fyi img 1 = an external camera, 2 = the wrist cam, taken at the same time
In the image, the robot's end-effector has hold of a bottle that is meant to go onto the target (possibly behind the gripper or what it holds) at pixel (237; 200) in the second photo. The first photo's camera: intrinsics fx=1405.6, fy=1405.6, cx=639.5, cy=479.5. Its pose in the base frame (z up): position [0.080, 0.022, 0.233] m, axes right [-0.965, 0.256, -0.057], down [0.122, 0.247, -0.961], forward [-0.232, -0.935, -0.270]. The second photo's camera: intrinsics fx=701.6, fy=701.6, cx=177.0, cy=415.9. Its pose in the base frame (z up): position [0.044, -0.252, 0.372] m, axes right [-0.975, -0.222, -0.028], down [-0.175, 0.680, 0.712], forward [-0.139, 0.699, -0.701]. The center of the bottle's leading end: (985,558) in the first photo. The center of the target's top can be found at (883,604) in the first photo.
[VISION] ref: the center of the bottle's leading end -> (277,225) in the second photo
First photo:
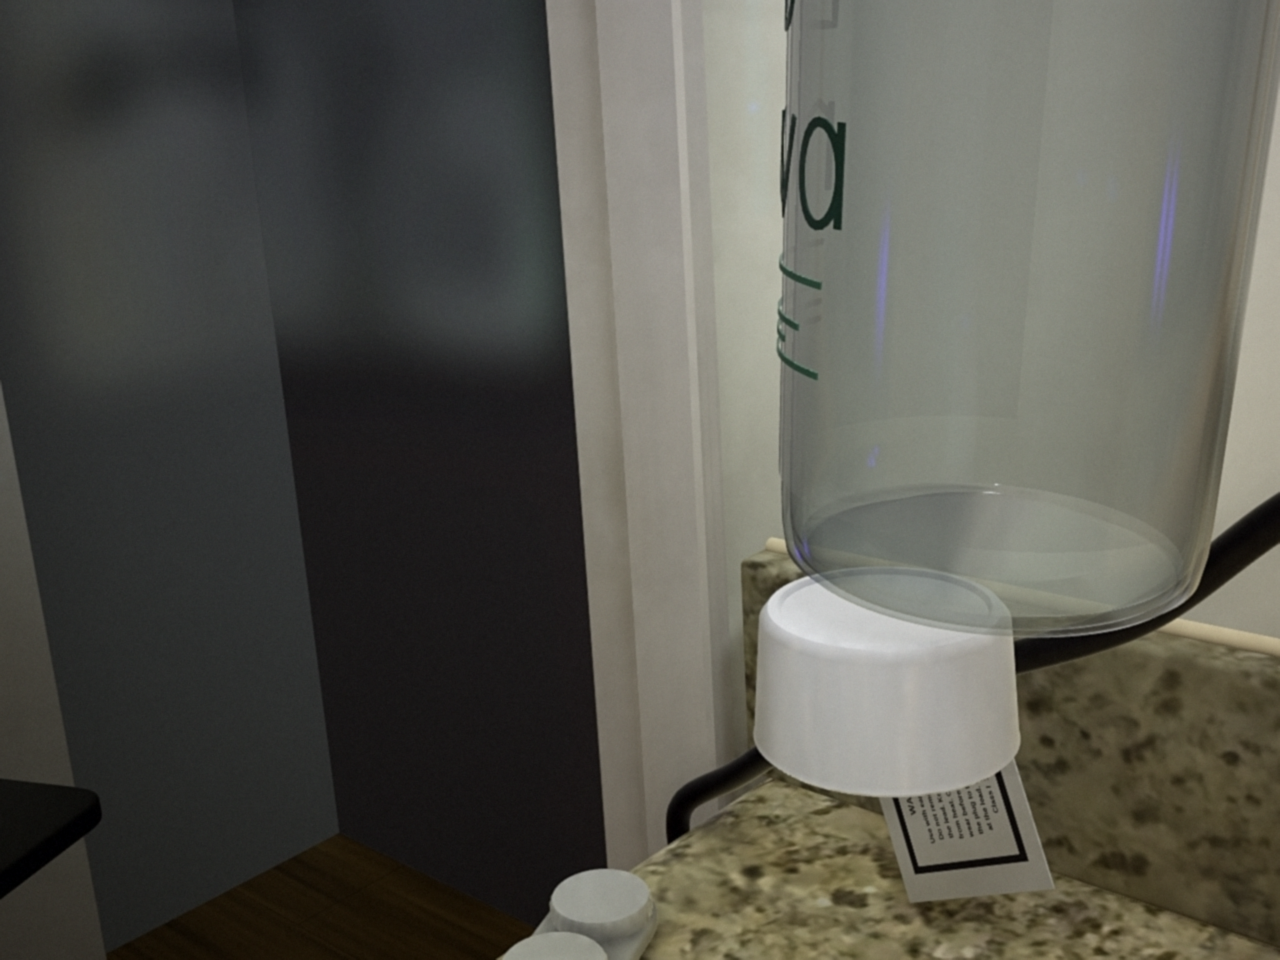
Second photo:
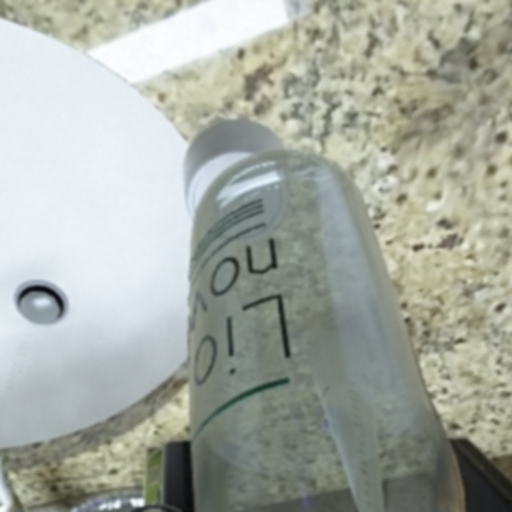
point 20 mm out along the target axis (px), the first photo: (882,463)
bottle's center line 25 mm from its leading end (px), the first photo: (1000,380)
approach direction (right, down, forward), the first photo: [0.06, 0.96, 0.27]
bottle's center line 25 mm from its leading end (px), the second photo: (284,273)
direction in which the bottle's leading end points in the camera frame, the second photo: [0.00, -0.76, 0.65]
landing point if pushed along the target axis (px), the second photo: (276,216)
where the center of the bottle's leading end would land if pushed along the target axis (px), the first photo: (985,595)
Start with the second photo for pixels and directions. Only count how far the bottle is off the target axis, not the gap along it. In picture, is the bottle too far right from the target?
Yes
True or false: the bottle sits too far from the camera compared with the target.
True
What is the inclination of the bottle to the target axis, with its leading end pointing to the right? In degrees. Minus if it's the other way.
-1
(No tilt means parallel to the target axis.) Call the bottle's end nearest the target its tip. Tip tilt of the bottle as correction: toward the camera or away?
As correction, the tip should be tilted 4° away from the camera.
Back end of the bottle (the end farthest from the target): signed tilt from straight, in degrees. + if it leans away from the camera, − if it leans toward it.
4°
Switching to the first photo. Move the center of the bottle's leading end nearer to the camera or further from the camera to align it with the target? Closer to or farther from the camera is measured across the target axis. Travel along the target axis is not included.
nearer
